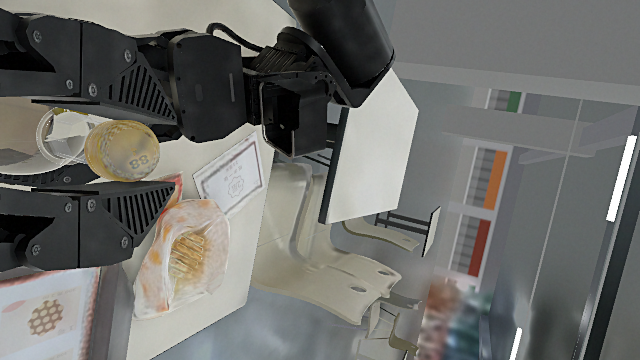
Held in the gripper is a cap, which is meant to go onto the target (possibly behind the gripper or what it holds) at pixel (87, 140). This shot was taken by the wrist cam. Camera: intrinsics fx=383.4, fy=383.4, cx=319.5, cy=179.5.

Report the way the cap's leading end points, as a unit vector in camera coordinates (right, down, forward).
[-0.78, -0.07, 0.62]

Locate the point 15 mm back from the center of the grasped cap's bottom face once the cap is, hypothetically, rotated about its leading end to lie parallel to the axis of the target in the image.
(138, 155)

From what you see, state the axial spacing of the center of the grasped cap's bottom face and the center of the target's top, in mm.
17.5 mm

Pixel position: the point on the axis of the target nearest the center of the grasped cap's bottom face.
(111, 145)

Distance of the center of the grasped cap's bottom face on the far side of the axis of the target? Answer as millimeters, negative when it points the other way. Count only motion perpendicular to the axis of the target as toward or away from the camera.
3.4

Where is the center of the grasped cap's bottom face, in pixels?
(116, 150)

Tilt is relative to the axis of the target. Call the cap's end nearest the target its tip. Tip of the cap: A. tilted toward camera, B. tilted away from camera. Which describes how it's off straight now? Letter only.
B

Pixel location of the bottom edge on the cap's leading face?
(110, 180)

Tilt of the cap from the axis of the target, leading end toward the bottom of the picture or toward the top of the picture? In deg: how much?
down, 4.5°

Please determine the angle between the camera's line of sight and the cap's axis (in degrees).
23.7°

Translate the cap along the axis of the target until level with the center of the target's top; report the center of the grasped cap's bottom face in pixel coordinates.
(92, 145)

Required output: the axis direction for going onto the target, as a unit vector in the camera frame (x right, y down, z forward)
[-0.91, -0.19, 0.36]
